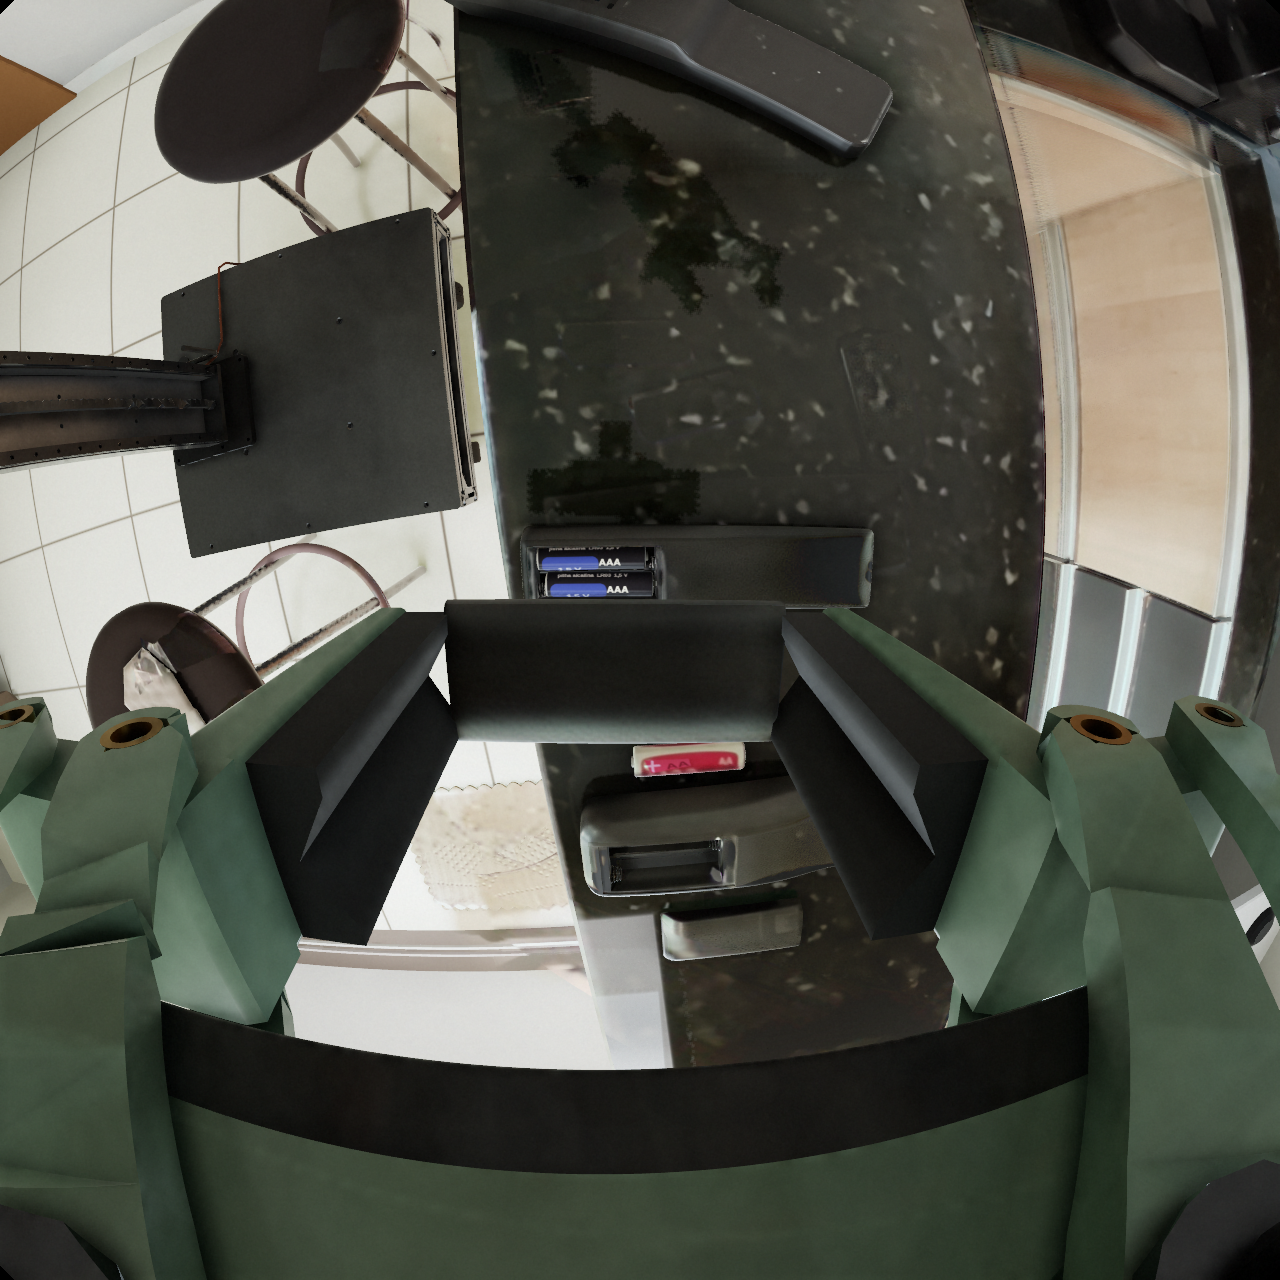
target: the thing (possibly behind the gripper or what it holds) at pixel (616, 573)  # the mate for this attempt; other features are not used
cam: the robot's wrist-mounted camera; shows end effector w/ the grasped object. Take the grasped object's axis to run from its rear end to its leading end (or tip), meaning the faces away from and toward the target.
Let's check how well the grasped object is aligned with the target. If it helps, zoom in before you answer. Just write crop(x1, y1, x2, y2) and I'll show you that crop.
crop(330, 340, 830, 840)
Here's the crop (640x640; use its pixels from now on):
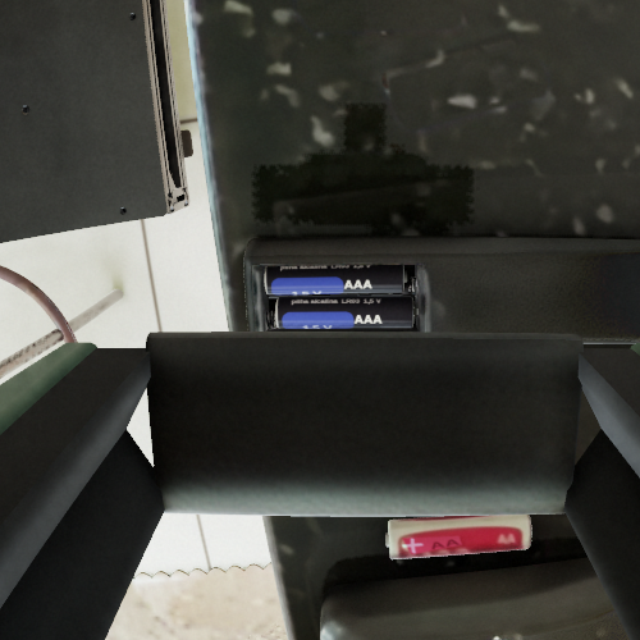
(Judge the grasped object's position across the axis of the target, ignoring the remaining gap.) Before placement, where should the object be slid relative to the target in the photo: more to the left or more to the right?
It should be slid more to the right.
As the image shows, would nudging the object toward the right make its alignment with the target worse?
No
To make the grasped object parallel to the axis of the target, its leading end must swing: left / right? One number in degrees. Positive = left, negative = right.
0
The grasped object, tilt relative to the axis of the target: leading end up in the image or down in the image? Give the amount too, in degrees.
Down, 1 deg
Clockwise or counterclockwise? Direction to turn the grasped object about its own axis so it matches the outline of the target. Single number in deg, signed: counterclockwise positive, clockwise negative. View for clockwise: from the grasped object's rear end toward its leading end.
1
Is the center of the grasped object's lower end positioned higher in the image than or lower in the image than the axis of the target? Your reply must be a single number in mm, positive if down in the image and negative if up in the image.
-15
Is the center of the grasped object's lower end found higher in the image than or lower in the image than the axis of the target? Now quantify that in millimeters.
Higher, 15 mm
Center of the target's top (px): (366, 299)
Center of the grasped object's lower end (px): (364, 425)
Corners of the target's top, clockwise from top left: (242, 255), (489, 253), (487, 343), (246, 345)
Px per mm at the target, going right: 3.3
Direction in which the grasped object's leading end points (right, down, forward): [-0.04, -0.30, 0.95]
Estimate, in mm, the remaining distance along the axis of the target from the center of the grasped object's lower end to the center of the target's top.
Unclear when looking along the axis: probably 131 to 156 mm. A look from the side would help.
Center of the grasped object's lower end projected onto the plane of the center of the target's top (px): (363, 251)
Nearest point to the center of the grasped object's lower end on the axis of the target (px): (372, 529)
